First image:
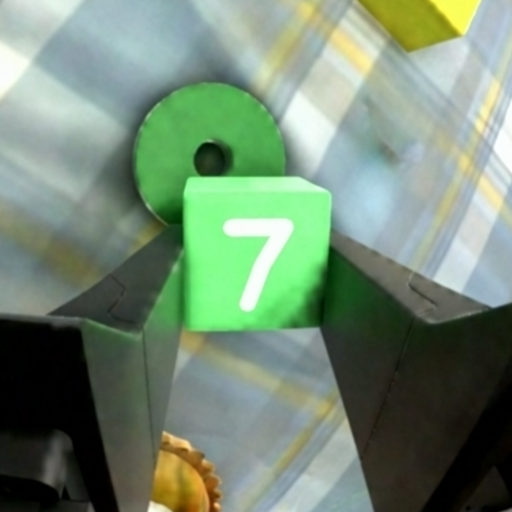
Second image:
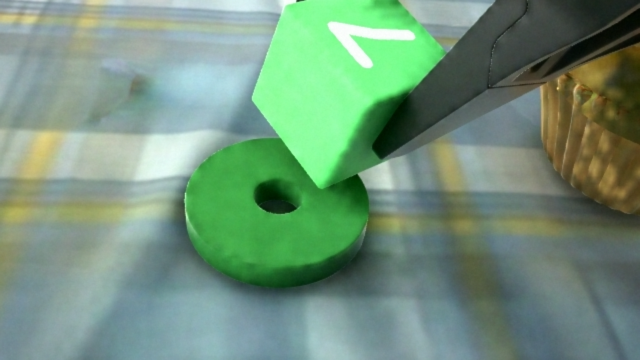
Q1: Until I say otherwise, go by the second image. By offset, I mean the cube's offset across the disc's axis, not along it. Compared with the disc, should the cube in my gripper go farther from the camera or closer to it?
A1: It should go closer to the camera.
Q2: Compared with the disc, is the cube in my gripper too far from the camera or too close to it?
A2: It's too far from the camera.
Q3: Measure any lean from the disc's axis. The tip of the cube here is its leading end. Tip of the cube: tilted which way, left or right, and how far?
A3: 14° to the left
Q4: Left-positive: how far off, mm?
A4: -10.9 mm
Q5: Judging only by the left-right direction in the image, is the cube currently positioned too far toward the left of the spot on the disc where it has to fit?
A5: No
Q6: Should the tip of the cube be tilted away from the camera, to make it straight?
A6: No
